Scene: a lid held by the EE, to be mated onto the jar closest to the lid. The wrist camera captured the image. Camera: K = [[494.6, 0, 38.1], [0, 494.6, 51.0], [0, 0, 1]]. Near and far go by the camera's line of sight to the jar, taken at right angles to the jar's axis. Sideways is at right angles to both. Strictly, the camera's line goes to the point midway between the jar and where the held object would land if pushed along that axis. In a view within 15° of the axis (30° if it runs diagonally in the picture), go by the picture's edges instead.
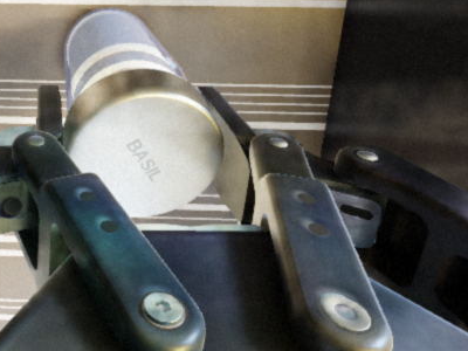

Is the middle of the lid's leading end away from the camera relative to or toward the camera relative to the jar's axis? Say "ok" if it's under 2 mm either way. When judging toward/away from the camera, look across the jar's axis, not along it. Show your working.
Leading end at (135, 131), jar at (128, 104)
Gap along the axis ≈ 24.2 mm
Pushed straight on, it lands at (125, 102)
Its miss has a component of 2.9 px toward the camera
Scale that way ≈ 2.65 px/mm
Offset = 2.9 / 2.65 = 1.1 mm
So: ok
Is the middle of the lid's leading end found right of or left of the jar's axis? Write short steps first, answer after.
Leading end at (135, 131), jar at (128, 104)
Gap along the axis ≈ 24.2 mm
Pushed straight on, it lands at (125, 102)
Its miss has a component of 2.4 px left
Scale that way ≈ 2.86 px/mm
Offset = 2.4 / 2.86 = 0.8 mm
So: left
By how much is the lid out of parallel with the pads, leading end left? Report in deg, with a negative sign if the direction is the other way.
0
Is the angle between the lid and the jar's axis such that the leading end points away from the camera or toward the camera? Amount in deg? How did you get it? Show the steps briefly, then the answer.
If it were straight, the lid would be seen about 26° from end-on
It's seen about 38° from end-on
Its rear end leans 38 - 26 = 12° away from the camera, so its leading end points toward the camera
So: toward, 12°
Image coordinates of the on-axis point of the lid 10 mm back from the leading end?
(142, 152)
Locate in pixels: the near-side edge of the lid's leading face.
(113, 72)
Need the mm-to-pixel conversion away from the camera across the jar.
2.7
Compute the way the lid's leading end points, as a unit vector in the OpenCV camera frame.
[-0.02, -0.46, 0.89]
